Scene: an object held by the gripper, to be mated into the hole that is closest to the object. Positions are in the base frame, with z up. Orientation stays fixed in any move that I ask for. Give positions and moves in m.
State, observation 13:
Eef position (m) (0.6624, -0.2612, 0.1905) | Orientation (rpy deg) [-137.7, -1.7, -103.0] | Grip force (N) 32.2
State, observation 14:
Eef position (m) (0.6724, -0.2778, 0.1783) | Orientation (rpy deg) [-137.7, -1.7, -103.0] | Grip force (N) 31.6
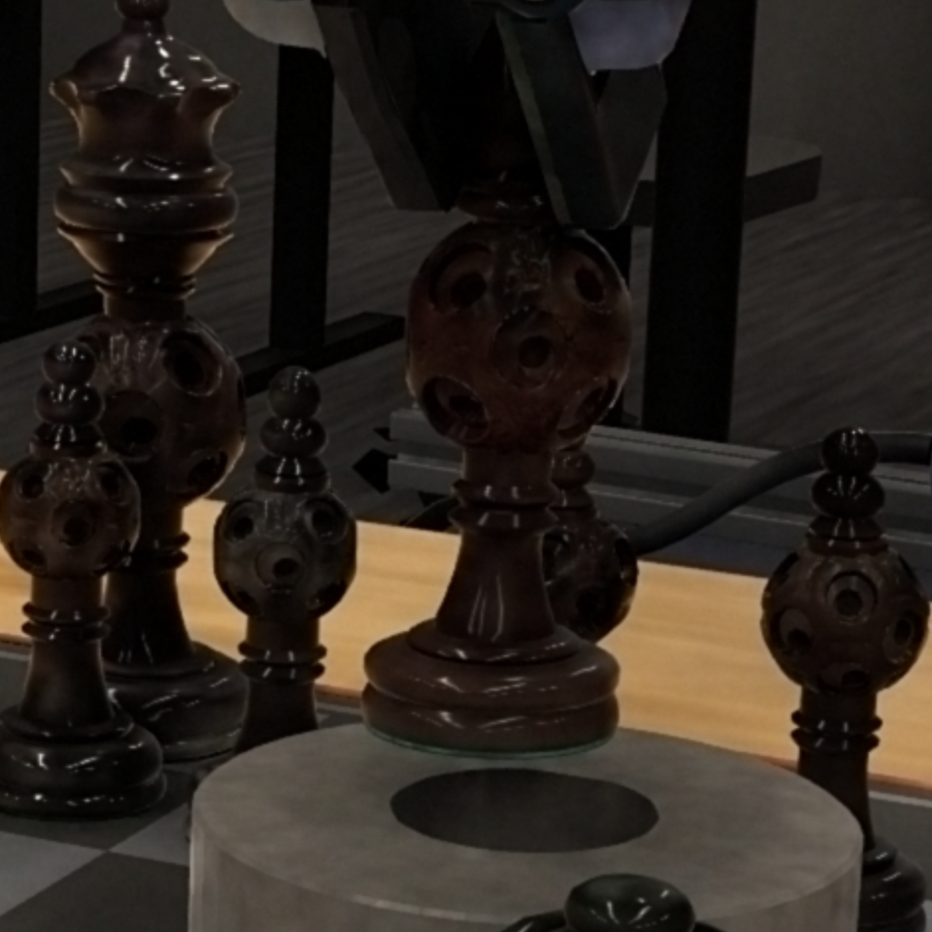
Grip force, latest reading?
31.6 N

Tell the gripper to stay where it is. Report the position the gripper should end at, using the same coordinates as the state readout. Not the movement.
(0.6724, -0.2778, 0.1783)

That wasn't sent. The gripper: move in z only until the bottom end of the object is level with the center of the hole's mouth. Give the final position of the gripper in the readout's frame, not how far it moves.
(0.6724, -0.2778, 0.1691)
